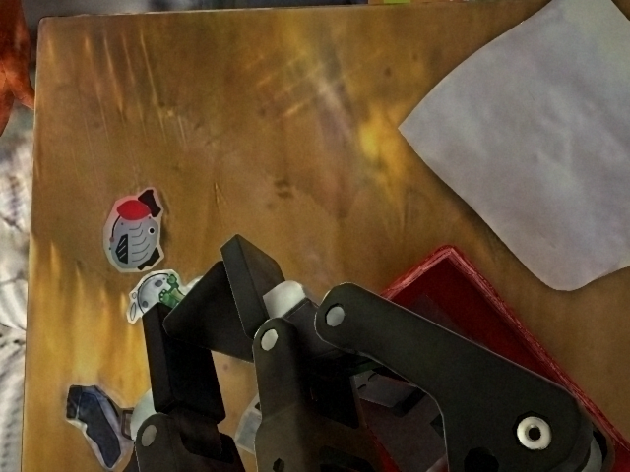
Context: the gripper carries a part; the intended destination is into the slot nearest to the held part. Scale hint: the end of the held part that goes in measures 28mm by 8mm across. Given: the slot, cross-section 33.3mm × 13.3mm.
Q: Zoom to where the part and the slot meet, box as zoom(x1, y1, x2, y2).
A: zoom(360, 340, 460, 440)
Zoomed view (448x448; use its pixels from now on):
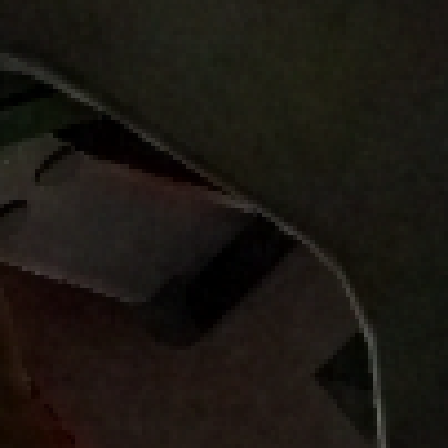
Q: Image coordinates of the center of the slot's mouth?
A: x=237, y=222
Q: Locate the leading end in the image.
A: x=205, y=206
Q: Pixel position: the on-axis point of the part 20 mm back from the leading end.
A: x=135, y=177
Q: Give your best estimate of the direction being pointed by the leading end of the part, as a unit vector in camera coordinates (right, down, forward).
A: [0.51, 0.38, 0.77]
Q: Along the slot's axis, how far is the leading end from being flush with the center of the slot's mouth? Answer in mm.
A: 4.2 mm
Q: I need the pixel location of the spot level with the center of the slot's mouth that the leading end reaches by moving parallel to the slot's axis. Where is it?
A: x=217, y=211
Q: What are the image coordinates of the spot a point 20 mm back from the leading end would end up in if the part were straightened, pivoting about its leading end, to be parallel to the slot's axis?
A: x=142, y=181
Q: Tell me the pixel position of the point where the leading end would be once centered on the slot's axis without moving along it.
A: x=225, y=217
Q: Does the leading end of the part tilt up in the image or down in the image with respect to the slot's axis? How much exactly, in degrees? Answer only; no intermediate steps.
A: 0°
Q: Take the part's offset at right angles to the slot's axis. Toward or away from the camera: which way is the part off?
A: Away from the camera
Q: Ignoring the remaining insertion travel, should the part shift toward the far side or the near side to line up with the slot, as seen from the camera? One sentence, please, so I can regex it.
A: It should shift toward the near side.
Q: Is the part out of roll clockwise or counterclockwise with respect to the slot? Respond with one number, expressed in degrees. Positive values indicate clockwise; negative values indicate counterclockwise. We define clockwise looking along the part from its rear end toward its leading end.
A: -1
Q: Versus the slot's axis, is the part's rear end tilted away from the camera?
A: Yes
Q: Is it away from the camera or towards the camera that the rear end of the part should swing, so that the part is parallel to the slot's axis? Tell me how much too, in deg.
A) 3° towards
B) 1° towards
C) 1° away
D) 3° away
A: A
